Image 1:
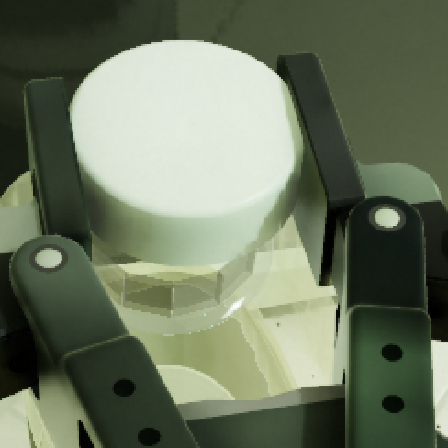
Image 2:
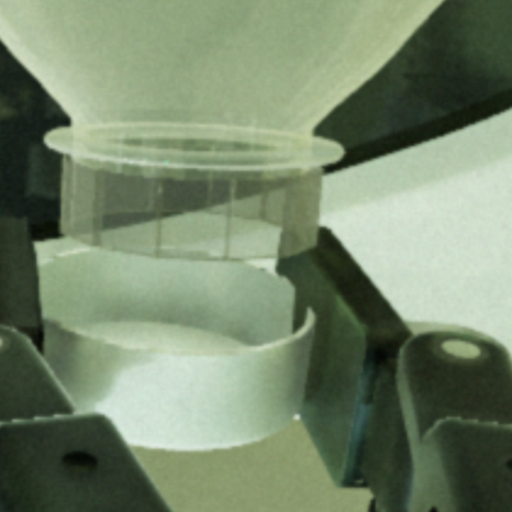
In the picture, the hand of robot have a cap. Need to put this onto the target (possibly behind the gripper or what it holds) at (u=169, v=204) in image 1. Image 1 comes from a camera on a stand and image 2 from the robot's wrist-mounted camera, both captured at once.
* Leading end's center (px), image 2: (166,292)
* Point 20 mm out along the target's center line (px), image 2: (176,371)
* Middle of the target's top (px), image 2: (185,232)
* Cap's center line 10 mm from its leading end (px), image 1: (185,136)
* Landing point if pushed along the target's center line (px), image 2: (169,232)
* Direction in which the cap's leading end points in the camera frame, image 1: [-0.05, 0.60, 0.80]
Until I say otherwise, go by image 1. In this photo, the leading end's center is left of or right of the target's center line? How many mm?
2 mm right
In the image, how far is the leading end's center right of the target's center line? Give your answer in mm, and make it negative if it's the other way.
2
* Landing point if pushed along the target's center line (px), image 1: (181,203)
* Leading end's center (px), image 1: (183,176)
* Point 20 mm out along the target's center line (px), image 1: (173,138)
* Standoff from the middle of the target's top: 9 mm
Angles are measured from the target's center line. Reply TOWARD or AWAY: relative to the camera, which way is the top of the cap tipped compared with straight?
AWAY
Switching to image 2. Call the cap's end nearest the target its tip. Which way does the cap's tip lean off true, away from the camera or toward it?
Toward
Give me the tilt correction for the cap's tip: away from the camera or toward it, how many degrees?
Away from the camera, 7°
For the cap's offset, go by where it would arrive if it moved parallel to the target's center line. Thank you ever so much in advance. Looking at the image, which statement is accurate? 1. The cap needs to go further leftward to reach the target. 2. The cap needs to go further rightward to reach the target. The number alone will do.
2
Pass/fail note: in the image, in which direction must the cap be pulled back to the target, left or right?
Right
